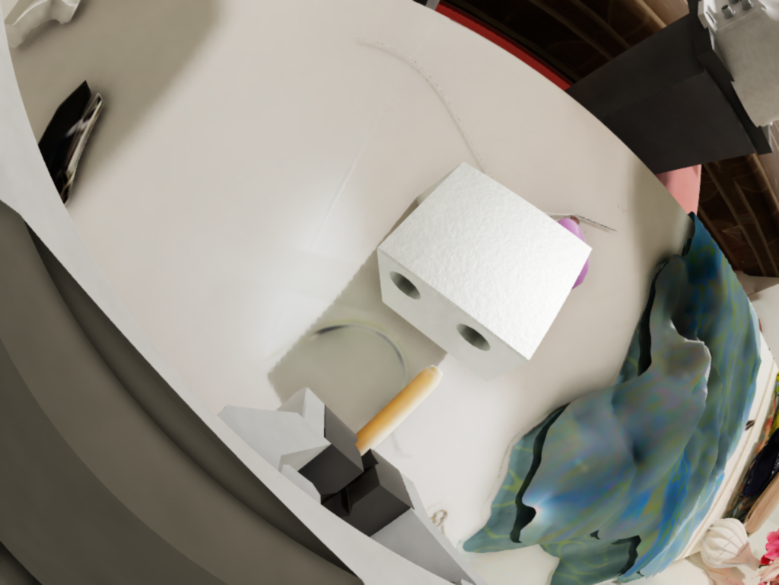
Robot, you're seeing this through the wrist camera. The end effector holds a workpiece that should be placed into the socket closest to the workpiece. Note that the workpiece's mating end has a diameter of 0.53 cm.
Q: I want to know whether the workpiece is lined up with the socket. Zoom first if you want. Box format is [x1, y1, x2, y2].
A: [340, 240, 550, 450]
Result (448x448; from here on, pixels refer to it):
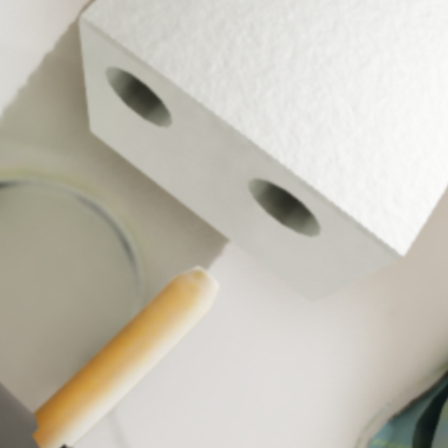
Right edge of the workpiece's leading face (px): (223,291)
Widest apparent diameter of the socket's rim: 89 px
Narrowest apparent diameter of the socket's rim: 29 px
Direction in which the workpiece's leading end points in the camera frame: [0.71, -0.66, 0.26]
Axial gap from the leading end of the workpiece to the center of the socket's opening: 11.7 mm
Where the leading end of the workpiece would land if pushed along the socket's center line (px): (273,192)
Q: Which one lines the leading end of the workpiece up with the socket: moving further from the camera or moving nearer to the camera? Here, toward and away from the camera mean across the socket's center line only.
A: Further
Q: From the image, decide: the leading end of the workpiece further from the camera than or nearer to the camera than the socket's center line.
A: Nearer
